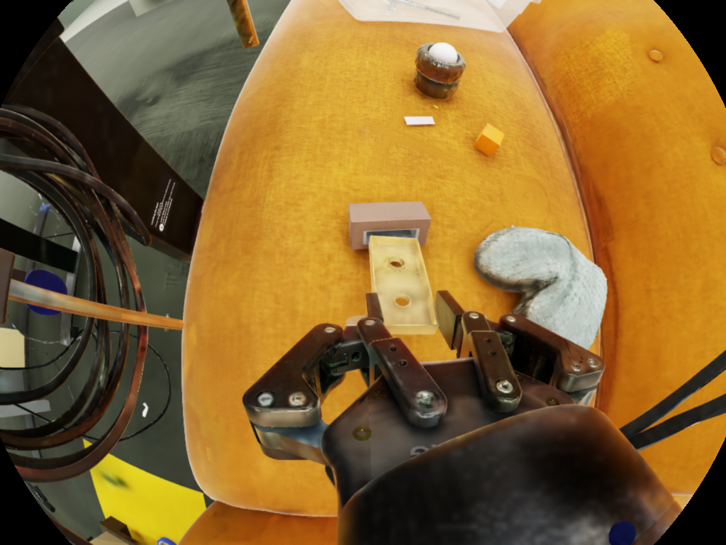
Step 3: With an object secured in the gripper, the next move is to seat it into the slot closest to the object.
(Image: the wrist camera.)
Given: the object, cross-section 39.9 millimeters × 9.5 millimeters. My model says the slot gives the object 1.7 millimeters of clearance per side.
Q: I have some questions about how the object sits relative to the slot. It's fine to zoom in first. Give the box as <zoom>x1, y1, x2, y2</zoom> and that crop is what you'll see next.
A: <zoom>300, 190, 470, 360</zoom>
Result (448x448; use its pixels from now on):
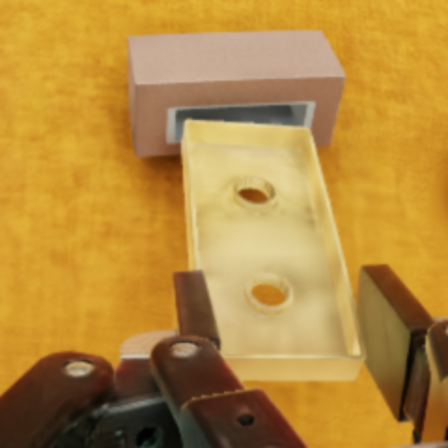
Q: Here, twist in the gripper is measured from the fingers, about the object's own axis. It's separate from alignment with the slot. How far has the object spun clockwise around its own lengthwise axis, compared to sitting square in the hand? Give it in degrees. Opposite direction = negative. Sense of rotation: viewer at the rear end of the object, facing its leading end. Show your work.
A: Across its leading end, its midline runs from [182, 130] to [307, 138]
Square in the fingers, that would run from [182, 134] to [308, 134]
So it's rolled about 4° clockwise
=> 4
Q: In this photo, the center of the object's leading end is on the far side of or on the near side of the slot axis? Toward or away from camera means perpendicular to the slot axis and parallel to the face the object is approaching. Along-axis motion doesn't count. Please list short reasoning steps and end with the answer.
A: Leading end at [245, 134], slot at [241, 122]
Gap along the axis ≈ 8.3 mm
Pushed straight in, it lands at [240, 118]
Its miss has a component of 4.1 px to the near side
Scale that way ≈ 2.38 px/mm
Offset = 4.1 / 2.38 = 1.7 mm
=> Near side
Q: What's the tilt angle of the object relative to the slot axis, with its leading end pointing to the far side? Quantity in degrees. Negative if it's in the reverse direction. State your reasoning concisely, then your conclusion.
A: Leading end at [245, 134]
50 mm back along its center line: [264, 252]
If it were straight, that would be at [283, 254]
The difference has a component of 6.7 px to the near side
At about 2.39 px/mm, that's 6.7 / 2.39 = 2.8 mm
Its rear end leans asin(2.8 / 50) = 3° that way, so its leading end points to the far side
=> 3
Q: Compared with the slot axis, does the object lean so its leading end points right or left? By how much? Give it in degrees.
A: Right, 5°
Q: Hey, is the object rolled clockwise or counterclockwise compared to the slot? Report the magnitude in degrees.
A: Clockwise, 3°
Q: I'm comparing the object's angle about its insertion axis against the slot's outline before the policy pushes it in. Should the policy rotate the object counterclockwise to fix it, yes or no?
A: Yes.
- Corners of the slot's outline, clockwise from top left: [175, 109], [307, 103], [302, 134], [174, 141]
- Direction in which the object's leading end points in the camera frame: [-0.02, -0.70, 0.71]
